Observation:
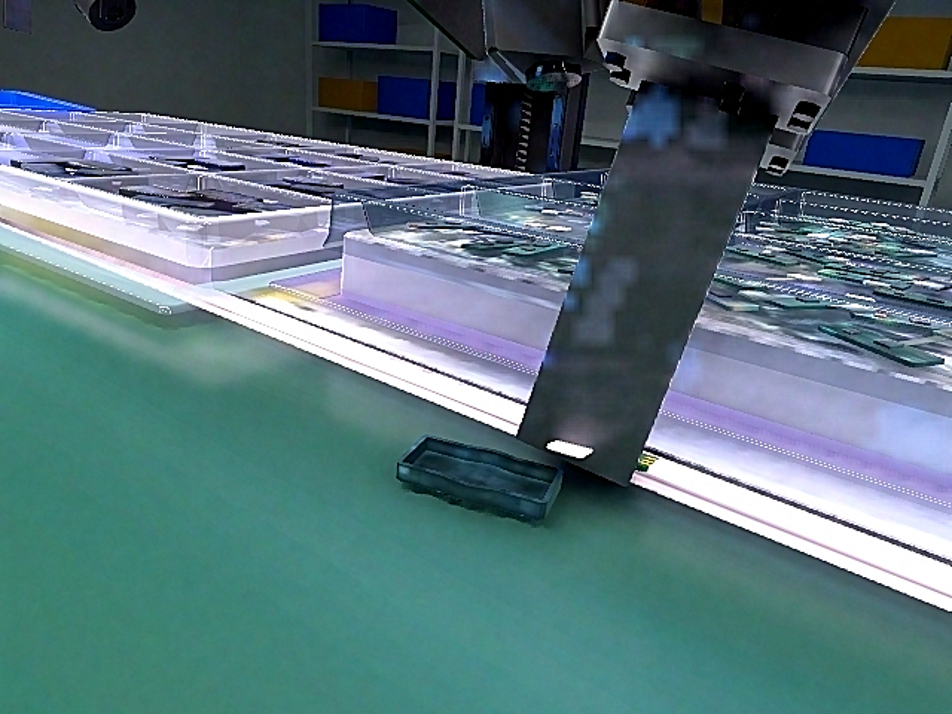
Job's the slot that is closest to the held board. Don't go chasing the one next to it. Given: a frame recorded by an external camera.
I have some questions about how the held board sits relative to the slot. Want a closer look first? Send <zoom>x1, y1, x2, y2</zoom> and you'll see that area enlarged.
<zoom>400, 214, 900, 714</zoom>
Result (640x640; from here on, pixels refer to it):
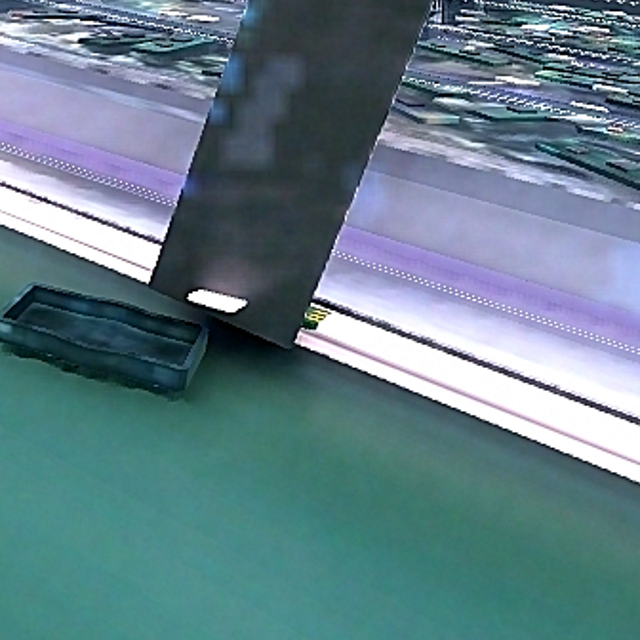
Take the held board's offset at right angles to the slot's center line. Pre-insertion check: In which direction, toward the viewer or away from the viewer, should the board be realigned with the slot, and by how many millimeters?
Toward the viewer, 11 mm
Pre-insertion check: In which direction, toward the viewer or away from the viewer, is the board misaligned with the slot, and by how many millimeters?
Away from the viewer, 11 mm
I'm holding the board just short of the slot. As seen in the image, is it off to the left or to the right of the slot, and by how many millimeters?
To the right, 23 mm
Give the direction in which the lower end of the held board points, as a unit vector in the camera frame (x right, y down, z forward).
[-0.17, 0.98, 0.14]
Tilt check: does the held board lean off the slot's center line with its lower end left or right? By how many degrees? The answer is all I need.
Left, 3 deg
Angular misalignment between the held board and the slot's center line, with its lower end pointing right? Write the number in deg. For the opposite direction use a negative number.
-3
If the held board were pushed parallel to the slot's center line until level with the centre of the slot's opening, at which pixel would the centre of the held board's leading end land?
(241, 311)
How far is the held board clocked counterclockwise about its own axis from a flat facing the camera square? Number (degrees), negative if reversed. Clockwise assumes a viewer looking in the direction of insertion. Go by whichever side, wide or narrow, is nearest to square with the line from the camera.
-16
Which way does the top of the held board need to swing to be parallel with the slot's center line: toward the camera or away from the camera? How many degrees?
Toward, 13 deg
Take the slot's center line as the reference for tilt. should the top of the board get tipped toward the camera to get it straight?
yes
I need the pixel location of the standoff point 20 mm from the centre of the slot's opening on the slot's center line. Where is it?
(114, 212)
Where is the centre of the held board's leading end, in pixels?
(242, 301)
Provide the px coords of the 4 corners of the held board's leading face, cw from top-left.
(156, 284), (179, 275), (331, 318), (315, 331)
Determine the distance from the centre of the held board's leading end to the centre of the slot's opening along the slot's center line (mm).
2 mm
